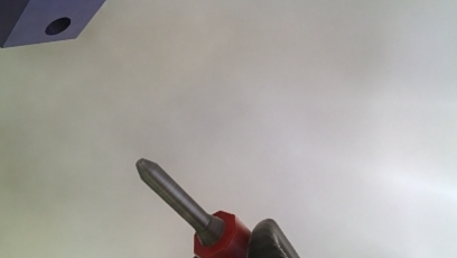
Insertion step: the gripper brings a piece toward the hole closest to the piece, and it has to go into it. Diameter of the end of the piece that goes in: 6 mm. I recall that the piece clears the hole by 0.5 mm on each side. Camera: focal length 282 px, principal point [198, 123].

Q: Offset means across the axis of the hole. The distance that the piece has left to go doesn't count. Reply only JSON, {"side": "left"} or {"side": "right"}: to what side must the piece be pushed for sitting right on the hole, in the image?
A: {"side": "right"}
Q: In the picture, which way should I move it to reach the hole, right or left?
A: right
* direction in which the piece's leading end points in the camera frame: [-0.61, -0.71, -0.37]
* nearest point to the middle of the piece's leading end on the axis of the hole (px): [151, 152]
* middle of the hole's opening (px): [58, 26]
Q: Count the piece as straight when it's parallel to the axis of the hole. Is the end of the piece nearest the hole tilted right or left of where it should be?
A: left
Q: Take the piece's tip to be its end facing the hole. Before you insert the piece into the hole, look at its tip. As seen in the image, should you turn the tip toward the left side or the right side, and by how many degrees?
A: The right side, 8.3 degrees
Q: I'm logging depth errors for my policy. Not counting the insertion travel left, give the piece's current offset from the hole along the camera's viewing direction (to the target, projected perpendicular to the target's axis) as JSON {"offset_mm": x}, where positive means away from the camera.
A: {"offset_mm": 1.3}
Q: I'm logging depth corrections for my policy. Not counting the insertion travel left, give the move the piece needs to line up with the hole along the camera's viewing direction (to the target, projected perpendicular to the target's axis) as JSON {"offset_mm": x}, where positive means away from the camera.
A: {"offset_mm": -1.3}
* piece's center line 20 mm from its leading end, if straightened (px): [183, 220]
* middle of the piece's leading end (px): [138, 161]
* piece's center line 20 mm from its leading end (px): [185, 206]
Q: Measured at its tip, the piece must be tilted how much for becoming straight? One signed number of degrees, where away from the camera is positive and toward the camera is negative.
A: +16.0°
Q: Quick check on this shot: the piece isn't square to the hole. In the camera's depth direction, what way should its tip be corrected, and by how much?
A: Away from the camera, 16.0°
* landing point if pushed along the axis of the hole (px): [45, 36]
